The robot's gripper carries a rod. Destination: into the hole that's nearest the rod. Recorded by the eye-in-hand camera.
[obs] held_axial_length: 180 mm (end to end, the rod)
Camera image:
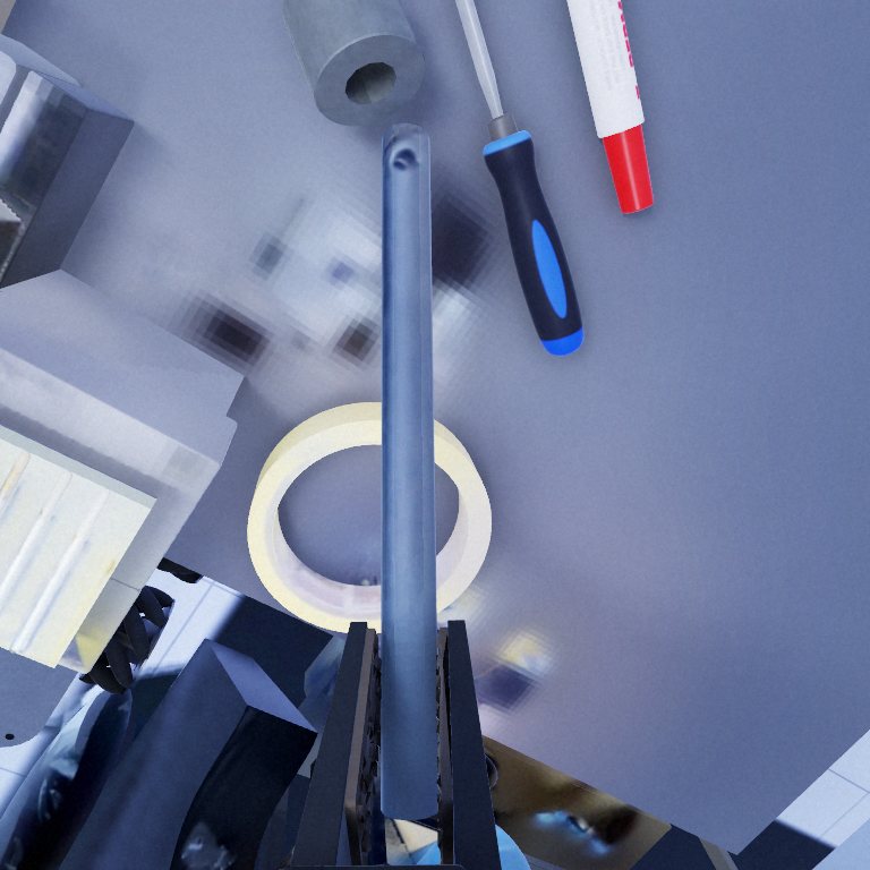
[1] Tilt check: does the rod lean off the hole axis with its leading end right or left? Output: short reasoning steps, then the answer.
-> Leading end at (405, 139)
50 mm back along its center line: (406, 298)
If it were straight, that would be at (467, 288)
The difference has a component of 59.5 px left
At about 3.58 px/mm, that's 59.5 / 3.58 = 16.6 mm
Its rear end leans asin(16.6 / 50) = 19° that way, so its leading end points right
Answer: Right
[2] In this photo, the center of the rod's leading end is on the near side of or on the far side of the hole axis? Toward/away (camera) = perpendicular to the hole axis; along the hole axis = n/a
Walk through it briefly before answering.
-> Leading end at (405, 139), hole at (370, 84)
Gap along the axis ≈ 17.1 mm
Pushed straight in, it lands at (385, 91)
Its miss has a component of 12.8 px to the far side
Scale that way ≈ 2.36 px/mm
Offset = 12.8 / 2.36 = 5.4 mm
Answer: Far side
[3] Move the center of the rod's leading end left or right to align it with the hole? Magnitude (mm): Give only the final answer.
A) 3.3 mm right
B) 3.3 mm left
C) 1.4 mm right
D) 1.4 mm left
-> B
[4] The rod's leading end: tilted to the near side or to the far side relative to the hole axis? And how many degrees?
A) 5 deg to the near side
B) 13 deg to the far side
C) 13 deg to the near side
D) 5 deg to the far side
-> D
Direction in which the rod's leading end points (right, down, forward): [-0.01, -0.98, 0.19]
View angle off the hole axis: 52 deg
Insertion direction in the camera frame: [-0.35, -0.92, 0.17]
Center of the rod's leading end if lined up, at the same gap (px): (391, 133)
